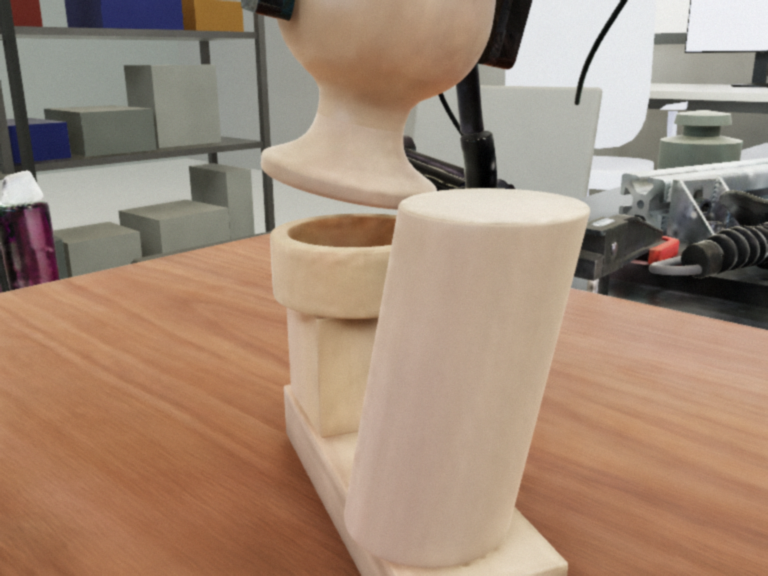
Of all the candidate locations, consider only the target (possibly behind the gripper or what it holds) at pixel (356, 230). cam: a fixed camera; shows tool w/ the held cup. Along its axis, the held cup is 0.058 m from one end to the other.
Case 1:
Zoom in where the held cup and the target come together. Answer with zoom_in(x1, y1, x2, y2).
zoom_in(90, 0, 520, 430)
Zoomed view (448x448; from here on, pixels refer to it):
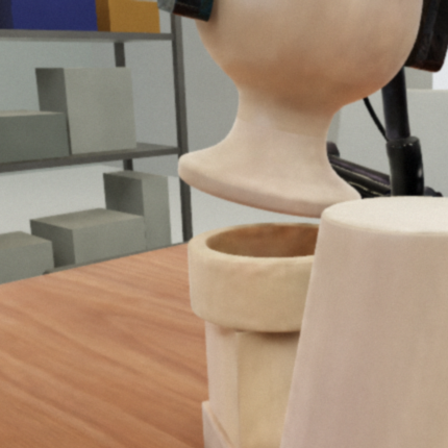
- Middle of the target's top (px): [278, 239]
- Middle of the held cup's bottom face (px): [268, 193]
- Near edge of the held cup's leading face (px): [267, 212]
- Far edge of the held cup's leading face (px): [268, 178]
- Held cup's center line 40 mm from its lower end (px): [306, 9]
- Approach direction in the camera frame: [0.01, 0.95, 0.30]
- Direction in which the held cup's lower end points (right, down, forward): [-0.22, 0.93, 0.30]
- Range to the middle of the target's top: 17.3 cm
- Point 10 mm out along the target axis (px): [277, 195]
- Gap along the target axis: 10 mm
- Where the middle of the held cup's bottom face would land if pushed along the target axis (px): [269, 236]

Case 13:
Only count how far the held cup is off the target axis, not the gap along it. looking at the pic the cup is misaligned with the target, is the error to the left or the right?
to the left

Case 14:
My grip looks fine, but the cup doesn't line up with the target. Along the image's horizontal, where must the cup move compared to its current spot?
To the right of it.

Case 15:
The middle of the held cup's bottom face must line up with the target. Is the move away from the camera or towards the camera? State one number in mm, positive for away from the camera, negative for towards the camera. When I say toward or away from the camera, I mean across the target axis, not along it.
-4

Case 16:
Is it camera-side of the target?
No.

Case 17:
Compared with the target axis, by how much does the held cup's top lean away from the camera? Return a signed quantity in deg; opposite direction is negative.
-1.2
